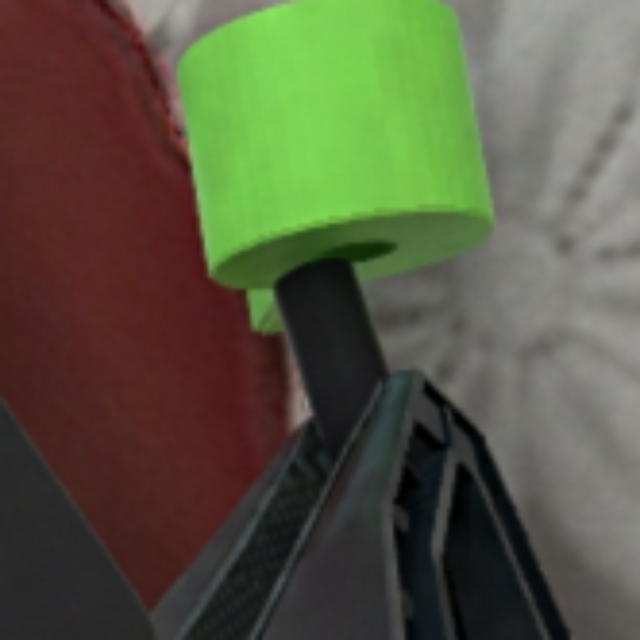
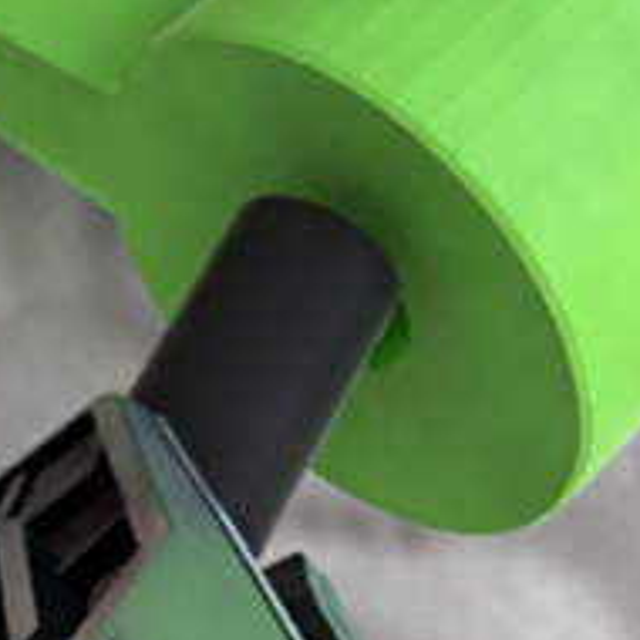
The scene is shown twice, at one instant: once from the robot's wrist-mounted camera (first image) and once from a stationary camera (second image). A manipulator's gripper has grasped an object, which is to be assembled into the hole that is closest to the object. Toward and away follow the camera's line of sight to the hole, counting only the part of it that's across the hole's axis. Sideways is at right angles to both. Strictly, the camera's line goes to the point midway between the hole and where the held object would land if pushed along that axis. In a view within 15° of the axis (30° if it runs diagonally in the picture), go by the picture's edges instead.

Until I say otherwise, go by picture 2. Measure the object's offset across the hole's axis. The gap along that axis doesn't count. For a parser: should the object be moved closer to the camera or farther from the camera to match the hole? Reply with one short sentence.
It should be moved farther from the camera.
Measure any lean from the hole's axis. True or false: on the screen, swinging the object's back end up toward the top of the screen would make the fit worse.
False
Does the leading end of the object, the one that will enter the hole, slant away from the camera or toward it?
away
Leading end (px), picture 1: (313, 279)
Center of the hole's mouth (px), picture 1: (352, 254)
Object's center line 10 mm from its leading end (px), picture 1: (338, 354)
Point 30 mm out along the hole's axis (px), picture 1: (394, 501)
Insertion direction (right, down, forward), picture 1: [-0.16, -0.98, 0.13]
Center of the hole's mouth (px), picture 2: (332, 291)
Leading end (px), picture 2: (314, 260)
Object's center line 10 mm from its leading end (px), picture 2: (238, 395)
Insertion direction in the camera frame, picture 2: [0.69, -0.53, 0.49]
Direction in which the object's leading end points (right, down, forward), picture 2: [0.47, -0.68, 0.56]
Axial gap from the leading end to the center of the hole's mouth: 2.8 mm
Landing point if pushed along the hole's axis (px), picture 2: (345, 231)
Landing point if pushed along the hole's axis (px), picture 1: (309, 257)
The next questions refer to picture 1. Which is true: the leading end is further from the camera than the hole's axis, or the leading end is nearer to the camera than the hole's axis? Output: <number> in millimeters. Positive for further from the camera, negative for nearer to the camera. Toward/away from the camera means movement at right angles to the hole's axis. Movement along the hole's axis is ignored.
-2.4
